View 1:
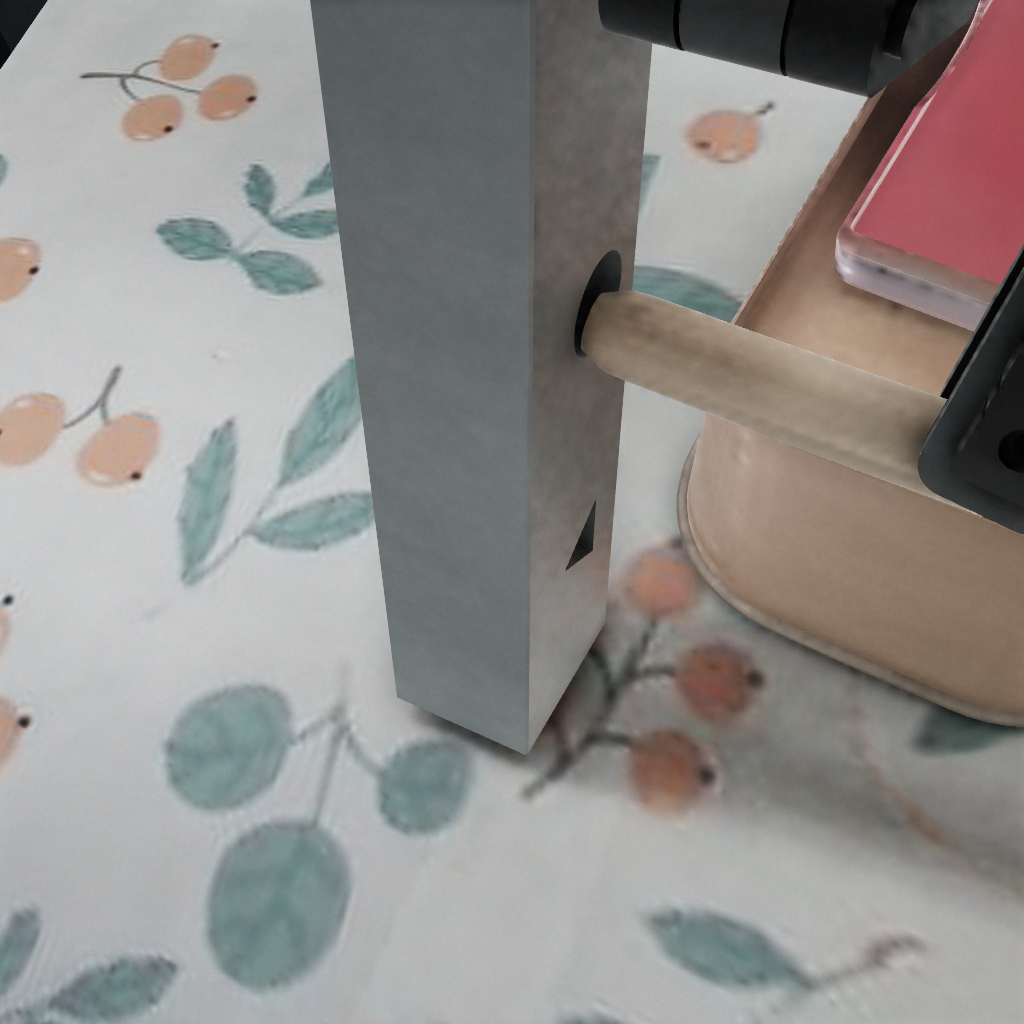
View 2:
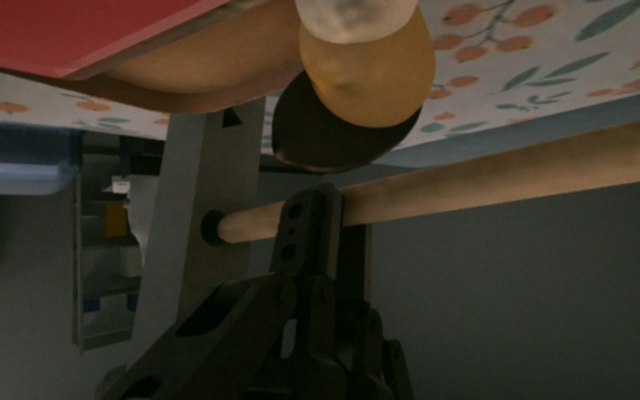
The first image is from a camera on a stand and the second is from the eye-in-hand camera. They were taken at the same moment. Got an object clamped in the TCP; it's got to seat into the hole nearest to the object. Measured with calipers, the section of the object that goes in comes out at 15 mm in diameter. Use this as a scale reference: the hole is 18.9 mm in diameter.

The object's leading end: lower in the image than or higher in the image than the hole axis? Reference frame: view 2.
Lower
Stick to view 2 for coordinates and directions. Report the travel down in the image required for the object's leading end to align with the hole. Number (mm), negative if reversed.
-1.2
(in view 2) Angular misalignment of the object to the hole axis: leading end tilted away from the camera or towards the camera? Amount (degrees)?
Away, 1°
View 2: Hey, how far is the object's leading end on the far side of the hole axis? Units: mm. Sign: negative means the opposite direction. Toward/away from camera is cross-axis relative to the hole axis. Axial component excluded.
+4.5
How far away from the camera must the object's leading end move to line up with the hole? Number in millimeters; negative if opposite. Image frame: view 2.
-4.5
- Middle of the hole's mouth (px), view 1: (598, 304)
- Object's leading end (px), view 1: (593, 321)
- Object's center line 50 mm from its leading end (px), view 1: (883, 427)
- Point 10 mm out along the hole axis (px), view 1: (652, 321)
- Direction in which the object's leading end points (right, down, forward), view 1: [-0.90, -0.37, 0.23]
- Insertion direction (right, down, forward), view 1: [-0.89, -0.34, 0.31]
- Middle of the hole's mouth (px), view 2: (216, 228)
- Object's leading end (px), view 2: (225, 229)
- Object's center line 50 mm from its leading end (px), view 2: (299, 215)
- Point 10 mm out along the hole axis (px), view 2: (229, 227)
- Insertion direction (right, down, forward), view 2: [-0.82, 0.09, 0.57]
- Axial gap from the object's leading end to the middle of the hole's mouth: 1.2 mm
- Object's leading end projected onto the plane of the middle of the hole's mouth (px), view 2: (223, 230)
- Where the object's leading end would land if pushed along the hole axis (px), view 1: (586, 319)
